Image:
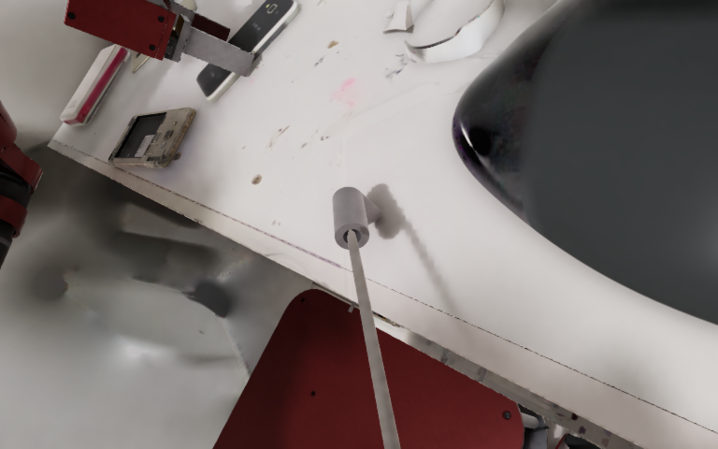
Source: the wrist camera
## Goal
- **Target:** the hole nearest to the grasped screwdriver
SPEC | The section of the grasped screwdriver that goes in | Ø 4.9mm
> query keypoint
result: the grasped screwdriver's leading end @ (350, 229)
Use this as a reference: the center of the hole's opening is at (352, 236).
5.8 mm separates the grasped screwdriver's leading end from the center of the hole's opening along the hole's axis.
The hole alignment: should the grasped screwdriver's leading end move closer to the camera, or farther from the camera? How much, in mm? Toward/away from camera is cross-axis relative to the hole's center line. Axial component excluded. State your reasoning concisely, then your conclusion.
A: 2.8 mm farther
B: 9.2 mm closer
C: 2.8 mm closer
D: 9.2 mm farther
Leading end at (350, 229), hole at (352, 236)
Gap along the axis ≈ 5.8 mm
Pushed straight in, it lands at (349, 222)
Its miss has a component of 14.1 px closer to the camera
Scale that way ≈ 1.54 px/mm
Offset = 14.1 / 1.54 = 9.2 mm
=> D

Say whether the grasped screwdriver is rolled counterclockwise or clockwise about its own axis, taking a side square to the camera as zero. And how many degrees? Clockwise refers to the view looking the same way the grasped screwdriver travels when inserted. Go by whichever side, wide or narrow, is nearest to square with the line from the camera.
Unclear from this view: somewhere between 43° clockwise and 10° clockwise. I'd look again from closer, or from another side.

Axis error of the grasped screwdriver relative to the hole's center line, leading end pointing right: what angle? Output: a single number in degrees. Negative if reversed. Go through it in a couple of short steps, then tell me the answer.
Leading end at (350, 229)
50 mm back along its center line: (365, 308)
If it were straight, that would be at (359, 304)
The difference has a component of 5.9 px right
At about 2.48 px/mm, that's 5.9 / 2.48 = 2.4 mm
Its tail end leans asin(2.4 / 50) = 3° that way, so its leading end points left
=> -3

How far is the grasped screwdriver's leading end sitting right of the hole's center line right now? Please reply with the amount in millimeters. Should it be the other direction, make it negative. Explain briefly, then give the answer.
Leading end at (350, 229), hole at (352, 236)
Gap along the axis ≈ 5.8 mm
Pushed straight in, it lands at (349, 222)
Its miss has a component of 1.3 px left
Scale that way ≈ 1.93 px/mm
Offset = 1.3 / 1.93 = 0.7 mm
=> -0.7

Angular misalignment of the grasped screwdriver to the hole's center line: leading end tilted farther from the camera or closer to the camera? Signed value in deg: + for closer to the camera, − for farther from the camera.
3

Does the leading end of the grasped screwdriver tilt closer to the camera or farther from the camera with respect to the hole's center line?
closer

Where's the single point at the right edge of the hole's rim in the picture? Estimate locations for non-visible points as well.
(361, 235)

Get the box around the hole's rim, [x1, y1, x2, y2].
[343, 229, 361, 243]

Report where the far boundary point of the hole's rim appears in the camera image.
(353, 243)

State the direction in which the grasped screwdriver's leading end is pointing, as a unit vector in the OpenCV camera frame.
[-0.14, -0.63, 0.76]

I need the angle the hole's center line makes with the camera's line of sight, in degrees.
38
